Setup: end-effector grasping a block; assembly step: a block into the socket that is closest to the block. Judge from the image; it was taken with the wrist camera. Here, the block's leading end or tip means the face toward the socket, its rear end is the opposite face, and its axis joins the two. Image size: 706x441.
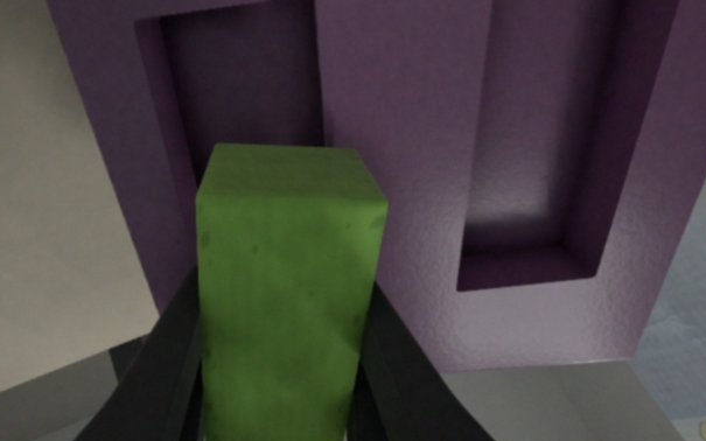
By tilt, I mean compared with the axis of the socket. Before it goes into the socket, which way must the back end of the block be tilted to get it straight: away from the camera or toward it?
The back end must be tilted 2° away from the camera.

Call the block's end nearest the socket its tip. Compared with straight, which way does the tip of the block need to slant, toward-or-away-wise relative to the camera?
Toward the camera

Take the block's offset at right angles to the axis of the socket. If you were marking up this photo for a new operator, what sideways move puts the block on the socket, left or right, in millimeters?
Left, 9 mm

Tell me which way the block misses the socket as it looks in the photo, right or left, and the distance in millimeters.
Right, 9 millimeters

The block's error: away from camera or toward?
Away from the camera.

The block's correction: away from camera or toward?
Toward the camera.

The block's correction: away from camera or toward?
Toward the camera.

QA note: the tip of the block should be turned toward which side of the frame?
Right

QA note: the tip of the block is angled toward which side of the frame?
Left

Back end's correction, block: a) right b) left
b

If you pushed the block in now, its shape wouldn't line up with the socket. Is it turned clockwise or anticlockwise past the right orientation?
It's turned clockwise past it.
